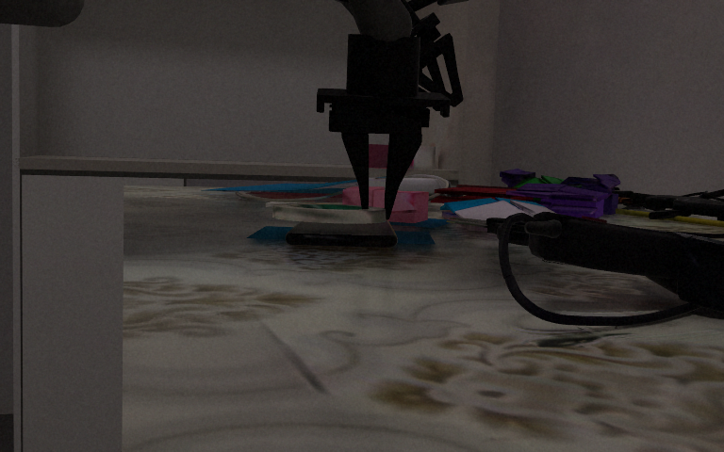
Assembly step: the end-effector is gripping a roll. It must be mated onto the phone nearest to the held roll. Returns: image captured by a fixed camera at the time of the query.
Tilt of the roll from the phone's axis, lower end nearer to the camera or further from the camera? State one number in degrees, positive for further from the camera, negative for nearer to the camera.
-1
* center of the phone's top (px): [343, 224]
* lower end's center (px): [329, 218]
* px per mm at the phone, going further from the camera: 0.1
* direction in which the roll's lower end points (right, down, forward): [-0.04, 1.00, 0.08]
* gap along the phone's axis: 6.2 mm
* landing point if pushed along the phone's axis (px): [329, 226]
